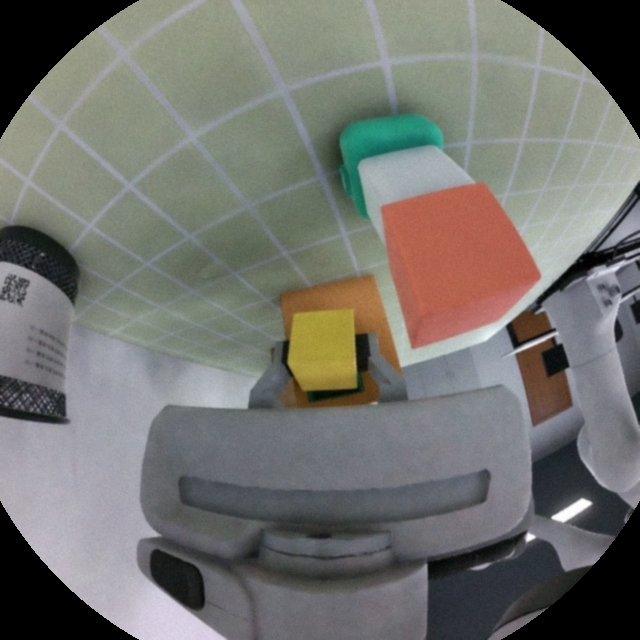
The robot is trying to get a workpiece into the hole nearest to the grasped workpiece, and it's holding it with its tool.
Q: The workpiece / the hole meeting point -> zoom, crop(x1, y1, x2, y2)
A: crop(290, 300, 400, 410)
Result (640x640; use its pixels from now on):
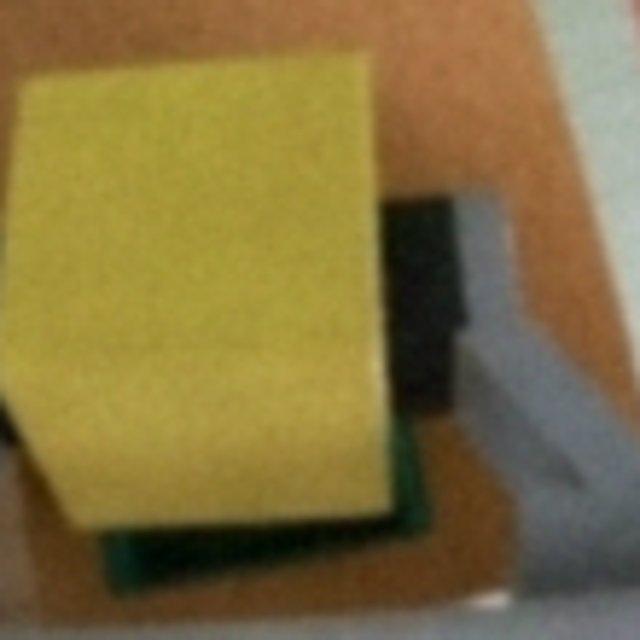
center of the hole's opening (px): (242, 411)
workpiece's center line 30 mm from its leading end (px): (194, 234)
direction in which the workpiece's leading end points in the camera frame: [0.15, 0.61, 0.78]

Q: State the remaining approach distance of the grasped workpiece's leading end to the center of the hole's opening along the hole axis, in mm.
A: Hard to tell from nearly end-on: about 5 to 24 mm. A look from the side would help.
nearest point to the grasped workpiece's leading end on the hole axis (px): (232, 384)
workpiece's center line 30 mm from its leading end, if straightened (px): (210, 323)
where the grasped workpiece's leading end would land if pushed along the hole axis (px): (241, 411)

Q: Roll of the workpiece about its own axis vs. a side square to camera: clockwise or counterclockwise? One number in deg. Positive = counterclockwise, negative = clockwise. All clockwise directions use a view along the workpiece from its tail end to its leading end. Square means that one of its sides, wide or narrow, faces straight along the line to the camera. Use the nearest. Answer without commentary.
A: -12.6

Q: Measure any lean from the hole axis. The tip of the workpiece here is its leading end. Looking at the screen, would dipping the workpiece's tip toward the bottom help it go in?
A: No

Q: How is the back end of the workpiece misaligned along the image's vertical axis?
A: Tilted up

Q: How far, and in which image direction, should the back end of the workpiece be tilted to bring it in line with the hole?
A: 3.0° to the right

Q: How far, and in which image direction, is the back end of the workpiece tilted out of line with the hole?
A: 3.0° to the left

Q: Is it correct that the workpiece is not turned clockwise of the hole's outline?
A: No

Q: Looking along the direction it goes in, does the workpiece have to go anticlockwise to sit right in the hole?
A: Yes
